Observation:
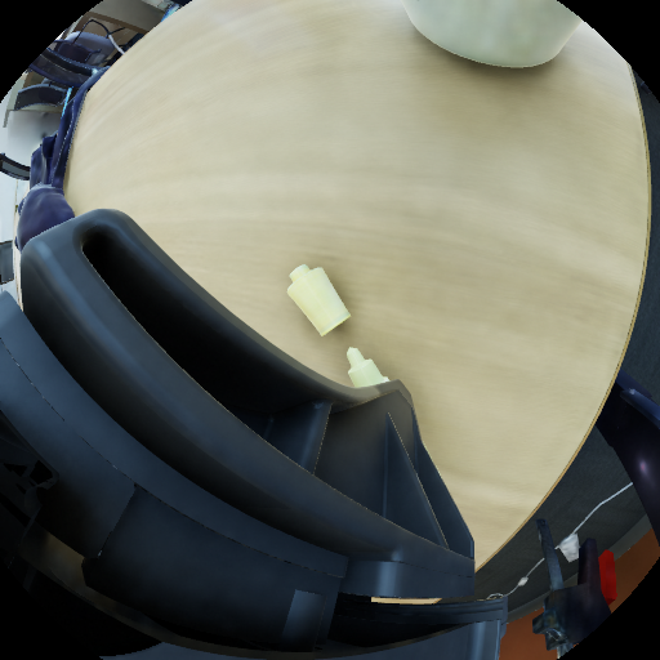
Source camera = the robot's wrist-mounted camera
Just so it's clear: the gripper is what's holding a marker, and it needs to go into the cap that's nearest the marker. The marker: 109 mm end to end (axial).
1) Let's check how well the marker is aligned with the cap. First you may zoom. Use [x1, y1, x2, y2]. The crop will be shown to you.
[290, 290, 420, 420]
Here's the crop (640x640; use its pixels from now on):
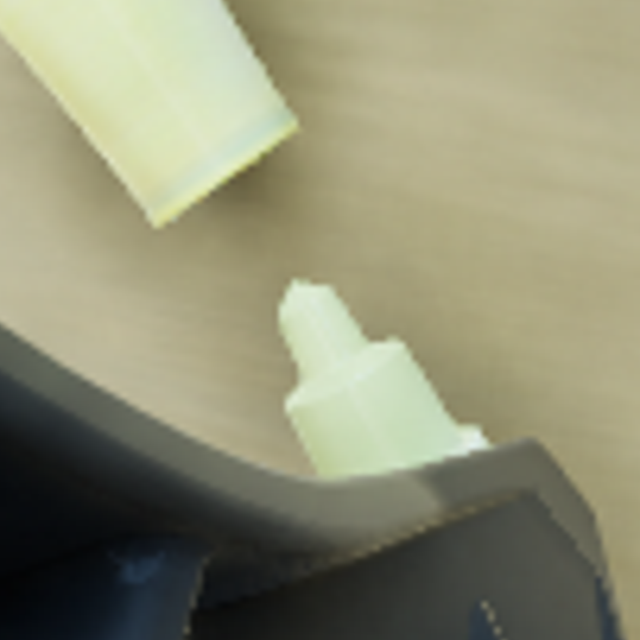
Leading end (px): [291, 282]
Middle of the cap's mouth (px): [229, 177]
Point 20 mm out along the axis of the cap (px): [357, 361]
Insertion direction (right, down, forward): [-0.57, -0.82, 0.01]
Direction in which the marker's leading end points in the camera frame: [-0.49, -0.87, 0.03]
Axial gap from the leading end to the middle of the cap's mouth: 10.4 mm
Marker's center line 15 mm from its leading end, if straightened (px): [390, 423]
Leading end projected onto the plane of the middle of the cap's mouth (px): [222, 182]

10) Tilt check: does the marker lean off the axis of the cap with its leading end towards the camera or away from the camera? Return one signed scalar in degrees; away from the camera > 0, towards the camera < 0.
1

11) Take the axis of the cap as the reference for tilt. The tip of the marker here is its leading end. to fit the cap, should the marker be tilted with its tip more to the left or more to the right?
left

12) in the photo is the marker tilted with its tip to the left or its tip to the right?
right
